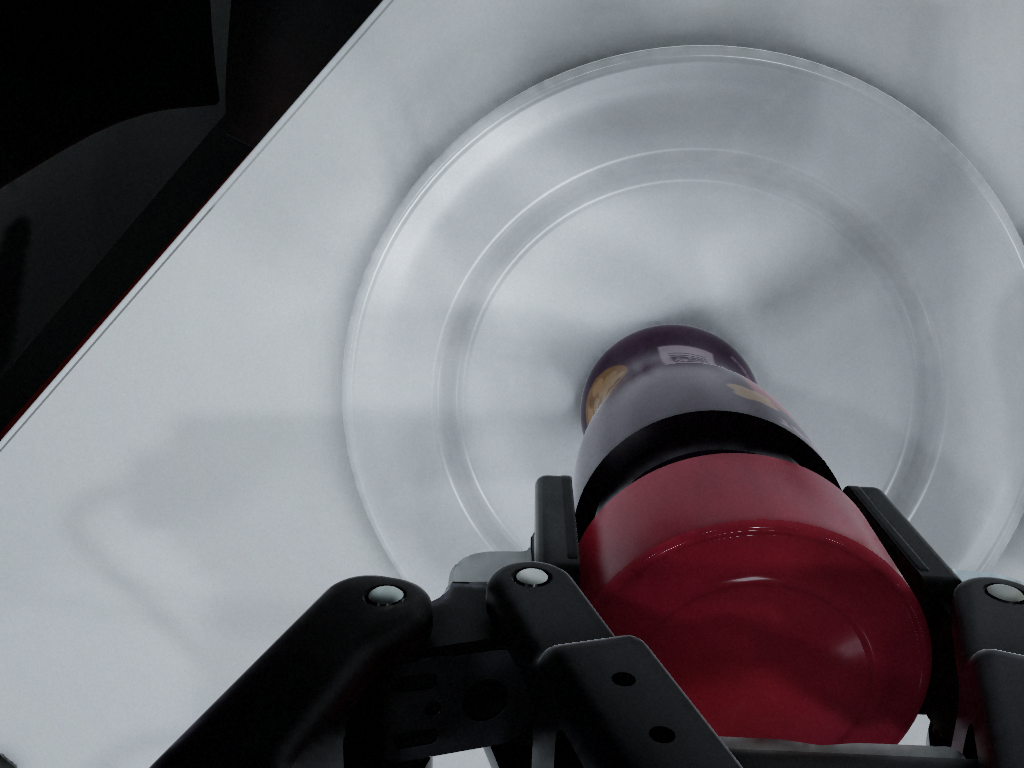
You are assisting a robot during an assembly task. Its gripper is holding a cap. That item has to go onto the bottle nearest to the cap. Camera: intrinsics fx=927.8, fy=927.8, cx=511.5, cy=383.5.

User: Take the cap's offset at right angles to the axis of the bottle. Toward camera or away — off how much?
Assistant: 0.8 mm away from the camera.

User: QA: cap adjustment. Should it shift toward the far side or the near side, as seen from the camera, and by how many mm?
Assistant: Near side, 0.8 mm

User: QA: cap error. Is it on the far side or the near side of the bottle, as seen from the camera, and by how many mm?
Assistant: Far side, 0.8 mm

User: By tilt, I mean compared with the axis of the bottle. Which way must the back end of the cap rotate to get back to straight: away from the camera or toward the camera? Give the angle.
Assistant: Toward the camera, 9°

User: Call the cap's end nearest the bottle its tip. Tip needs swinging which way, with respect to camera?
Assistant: Away from the camera.

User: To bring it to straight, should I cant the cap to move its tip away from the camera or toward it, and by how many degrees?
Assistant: Tip away from the camera, 9°
